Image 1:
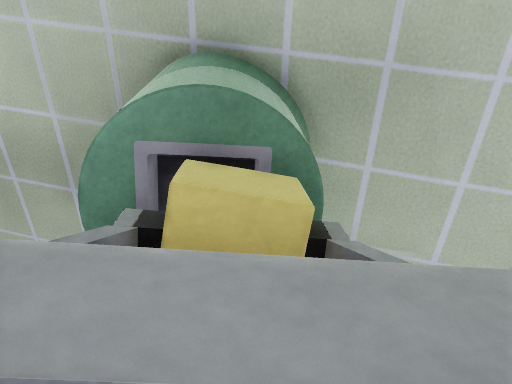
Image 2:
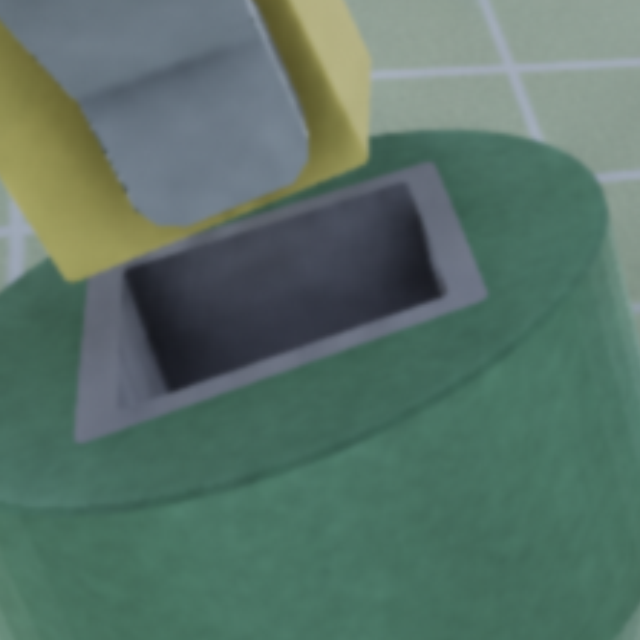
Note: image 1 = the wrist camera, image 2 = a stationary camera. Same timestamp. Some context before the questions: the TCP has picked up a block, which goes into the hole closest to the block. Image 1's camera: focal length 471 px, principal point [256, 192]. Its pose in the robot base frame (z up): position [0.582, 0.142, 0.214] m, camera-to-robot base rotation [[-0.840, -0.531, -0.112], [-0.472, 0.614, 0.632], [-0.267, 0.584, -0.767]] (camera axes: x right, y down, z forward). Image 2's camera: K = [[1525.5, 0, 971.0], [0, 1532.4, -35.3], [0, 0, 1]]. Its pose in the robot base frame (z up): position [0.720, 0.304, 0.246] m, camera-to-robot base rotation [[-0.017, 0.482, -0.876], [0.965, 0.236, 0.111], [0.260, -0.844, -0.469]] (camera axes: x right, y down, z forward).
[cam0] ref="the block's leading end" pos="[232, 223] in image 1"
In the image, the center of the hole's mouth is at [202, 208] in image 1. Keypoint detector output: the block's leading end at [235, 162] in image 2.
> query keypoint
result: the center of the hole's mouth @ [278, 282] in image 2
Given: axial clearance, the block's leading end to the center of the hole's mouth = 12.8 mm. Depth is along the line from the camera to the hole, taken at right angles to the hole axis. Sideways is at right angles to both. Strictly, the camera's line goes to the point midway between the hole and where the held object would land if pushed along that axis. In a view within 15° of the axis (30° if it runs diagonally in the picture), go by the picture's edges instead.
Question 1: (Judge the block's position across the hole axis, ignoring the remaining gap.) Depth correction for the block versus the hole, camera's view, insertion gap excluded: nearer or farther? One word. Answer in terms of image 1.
farther
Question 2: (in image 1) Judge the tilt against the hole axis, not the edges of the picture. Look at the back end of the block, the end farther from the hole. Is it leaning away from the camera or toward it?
Toward it
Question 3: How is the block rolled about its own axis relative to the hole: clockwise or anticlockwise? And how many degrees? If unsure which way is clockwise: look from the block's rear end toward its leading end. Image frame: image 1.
clockwise, 7 deg
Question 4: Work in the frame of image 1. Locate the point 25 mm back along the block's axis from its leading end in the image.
[233, 252]
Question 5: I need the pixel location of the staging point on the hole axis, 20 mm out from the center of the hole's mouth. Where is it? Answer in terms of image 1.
[198, 236]
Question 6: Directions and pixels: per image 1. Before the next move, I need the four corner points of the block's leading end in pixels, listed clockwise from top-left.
[184, 157], [298, 177], [276, 284], [168, 268]
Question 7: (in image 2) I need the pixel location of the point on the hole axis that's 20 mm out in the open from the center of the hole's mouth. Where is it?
[229, 137]
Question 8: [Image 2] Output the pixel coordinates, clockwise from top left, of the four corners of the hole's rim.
[122, 270], [408, 179], [449, 295], [115, 412]
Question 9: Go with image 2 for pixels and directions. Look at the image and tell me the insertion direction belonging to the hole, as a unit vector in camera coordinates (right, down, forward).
[0.13, 0.92, 0.36]
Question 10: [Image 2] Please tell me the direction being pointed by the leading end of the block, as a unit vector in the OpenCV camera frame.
[0.27, 0.88, 0.40]
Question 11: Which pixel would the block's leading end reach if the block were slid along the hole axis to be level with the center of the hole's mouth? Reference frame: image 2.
[265, 251]
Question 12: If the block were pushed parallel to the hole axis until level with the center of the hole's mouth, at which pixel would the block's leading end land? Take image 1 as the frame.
[232, 206]
